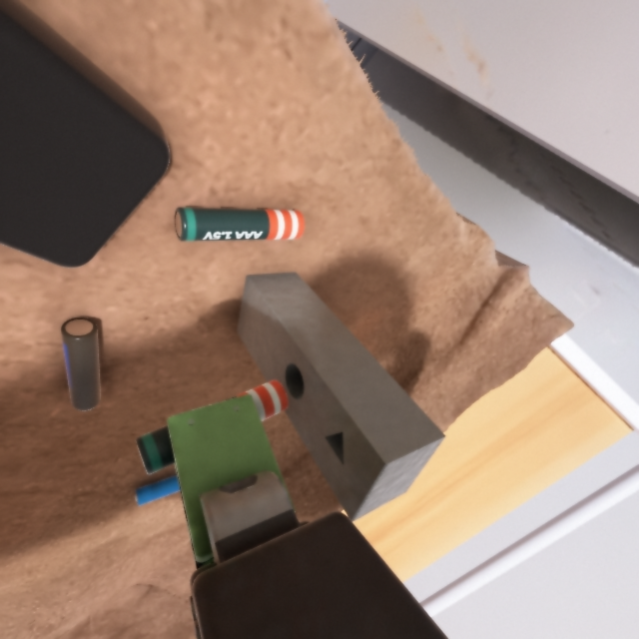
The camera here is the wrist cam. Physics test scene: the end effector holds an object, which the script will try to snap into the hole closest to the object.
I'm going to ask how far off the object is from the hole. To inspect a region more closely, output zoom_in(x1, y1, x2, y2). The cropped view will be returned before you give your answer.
zoom_in(240, 340, 340, 440)
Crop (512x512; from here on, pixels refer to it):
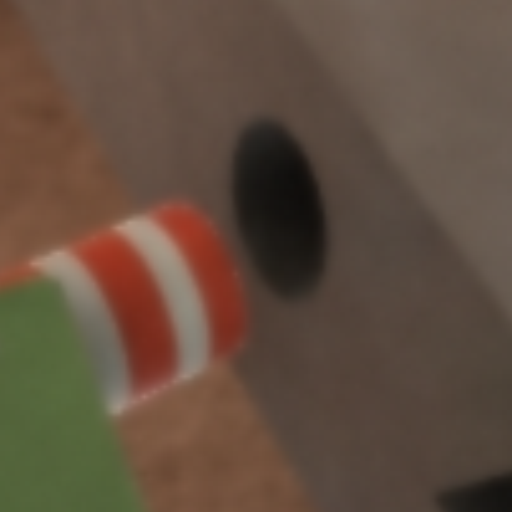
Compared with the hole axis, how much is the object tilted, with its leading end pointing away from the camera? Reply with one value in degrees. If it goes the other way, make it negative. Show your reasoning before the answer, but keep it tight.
If it were straight, the object would be seen about 64° from end-on
It's seen about 68° from end-on
Its rear end leans 68 - 64 = 4° away from the camera, so its leading end points toward the camera
So: -4
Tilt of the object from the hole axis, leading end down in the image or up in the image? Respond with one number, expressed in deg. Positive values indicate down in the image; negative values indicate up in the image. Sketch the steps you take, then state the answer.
Leading end at (222, 269)
10 mm back along its center line: (84, 332)
If it were straight, that would be at (80, 307)
The difference has a component of 24.9 px down in the image
At about 16.55 px/mm, that's 24.9 / 16.55 = 1.5 mm
Its rear end leans asin(1.5 / 10) = 9° that way, so its leading end points up in the image
So: -9
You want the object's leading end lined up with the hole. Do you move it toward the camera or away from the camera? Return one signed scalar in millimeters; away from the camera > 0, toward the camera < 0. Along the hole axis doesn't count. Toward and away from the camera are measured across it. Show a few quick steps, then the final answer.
Leading end at (222, 269), hole at (277, 210)
Gap along the axis ≈ 6.7 mm
Pushed straight in, it lands at (311, 245)
Its miss has a component of 24.3 px toward the camera
Scale that way ≈ 7.06 px/mm
Offset = 24.3 / 7.06 = 3.4 mm
So: 3.4
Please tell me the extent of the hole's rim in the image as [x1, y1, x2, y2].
[231, 117, 326, 303]
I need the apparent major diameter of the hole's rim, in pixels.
189 px
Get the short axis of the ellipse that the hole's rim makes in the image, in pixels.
88 px
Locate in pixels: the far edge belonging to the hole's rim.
(236, 221)
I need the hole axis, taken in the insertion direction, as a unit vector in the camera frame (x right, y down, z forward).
[0.82, -0.12, 0.55]
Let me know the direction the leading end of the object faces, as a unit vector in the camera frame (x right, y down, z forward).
[0.81, -0.28, 0.52]
